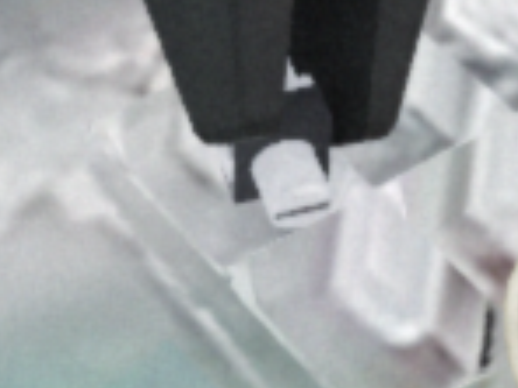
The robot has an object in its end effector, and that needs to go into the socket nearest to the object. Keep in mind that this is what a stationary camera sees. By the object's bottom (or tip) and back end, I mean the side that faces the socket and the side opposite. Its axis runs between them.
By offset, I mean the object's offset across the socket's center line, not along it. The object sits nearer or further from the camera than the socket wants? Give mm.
Nearer, 3.5 mm.
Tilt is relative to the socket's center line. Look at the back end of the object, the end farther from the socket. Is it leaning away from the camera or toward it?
Toward it
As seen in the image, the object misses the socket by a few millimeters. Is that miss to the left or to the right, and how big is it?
To the right, 4.6 mm
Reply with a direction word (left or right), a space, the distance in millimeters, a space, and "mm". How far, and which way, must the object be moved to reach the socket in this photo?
left 4.6 mm
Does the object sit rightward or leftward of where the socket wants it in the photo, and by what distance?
Rightward, 4.6 mm
